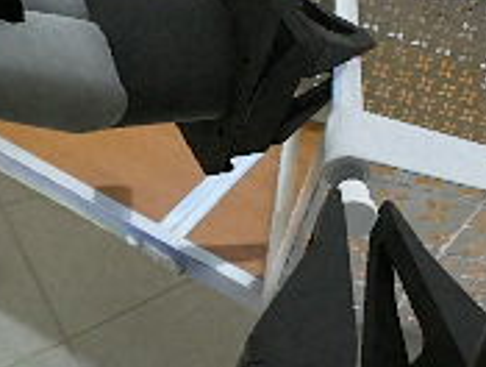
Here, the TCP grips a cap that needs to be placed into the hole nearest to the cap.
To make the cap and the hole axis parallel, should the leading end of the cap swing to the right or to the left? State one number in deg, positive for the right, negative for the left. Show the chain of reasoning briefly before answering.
Leading end at (351, 191)
10 mm back along its center line: (352, 208)
If it were straight, that would be at (351, 211)
The difference has a component of 0.4 px to the right
At about 2.67 px/mm, that's 0.4 / 2.67 = 0.1 mm
Its rear end leans asin(0.1 / 10) = 1° that way, so its leading end points to the left
Answer: +1
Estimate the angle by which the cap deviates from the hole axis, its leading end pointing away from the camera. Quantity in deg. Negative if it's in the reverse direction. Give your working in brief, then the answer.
If it were straight, the cap would be seen about 47° from end-on
It's seen about 40° from end-on
Its rear end leans 47 - 40 = 7° nearer to the camera, so its leading end points further from the camera
Answer: +7
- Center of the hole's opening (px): (347, 175)
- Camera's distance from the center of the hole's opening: 17.6 cm
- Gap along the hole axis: 8.5 mm
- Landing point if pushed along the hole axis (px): (351, 176)
